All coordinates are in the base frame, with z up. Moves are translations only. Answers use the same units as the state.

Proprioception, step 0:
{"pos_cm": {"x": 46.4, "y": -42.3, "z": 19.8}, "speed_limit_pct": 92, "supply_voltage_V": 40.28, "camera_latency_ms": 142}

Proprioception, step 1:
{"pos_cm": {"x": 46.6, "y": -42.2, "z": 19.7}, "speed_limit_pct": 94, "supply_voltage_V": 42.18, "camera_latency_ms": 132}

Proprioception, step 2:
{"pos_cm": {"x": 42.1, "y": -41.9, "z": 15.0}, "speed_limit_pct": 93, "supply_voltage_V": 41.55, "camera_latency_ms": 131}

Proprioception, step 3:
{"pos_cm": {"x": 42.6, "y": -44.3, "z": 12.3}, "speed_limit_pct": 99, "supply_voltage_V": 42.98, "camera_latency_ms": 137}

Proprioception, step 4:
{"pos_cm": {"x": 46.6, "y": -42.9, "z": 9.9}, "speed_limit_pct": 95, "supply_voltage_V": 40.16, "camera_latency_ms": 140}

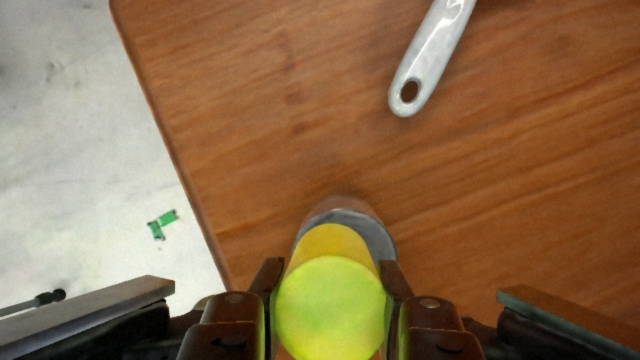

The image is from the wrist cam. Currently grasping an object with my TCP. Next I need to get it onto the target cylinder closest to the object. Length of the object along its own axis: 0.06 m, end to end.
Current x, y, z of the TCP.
{"x": 46.6, "y": -42.9, "z": 9.9}
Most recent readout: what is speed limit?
95%
